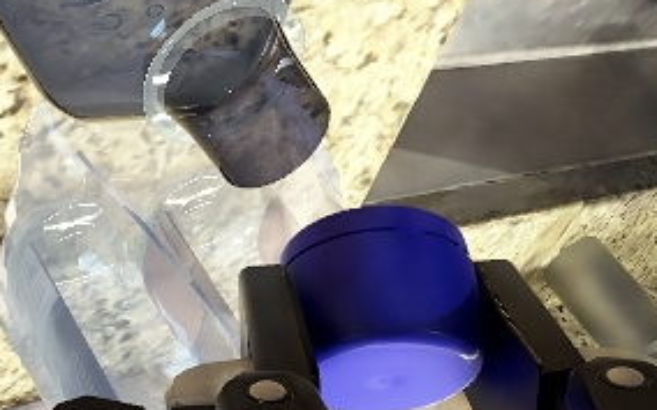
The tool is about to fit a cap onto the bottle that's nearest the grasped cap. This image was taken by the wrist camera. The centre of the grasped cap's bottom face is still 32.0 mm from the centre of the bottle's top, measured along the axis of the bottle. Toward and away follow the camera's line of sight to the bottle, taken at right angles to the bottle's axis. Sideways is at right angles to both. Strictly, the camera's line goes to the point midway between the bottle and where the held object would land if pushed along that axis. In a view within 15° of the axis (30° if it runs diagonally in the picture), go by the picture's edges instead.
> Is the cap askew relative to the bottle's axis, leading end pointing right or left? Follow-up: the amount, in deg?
right, 26°
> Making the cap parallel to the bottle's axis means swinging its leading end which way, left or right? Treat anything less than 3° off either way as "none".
left
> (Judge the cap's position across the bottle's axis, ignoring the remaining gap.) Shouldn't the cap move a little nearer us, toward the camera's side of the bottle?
No
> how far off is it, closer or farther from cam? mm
closer, 6 mm
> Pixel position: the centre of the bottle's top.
[276, 140]
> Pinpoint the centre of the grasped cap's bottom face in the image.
[371, 253]
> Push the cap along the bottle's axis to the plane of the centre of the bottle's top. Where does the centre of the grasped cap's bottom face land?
[270, 120]
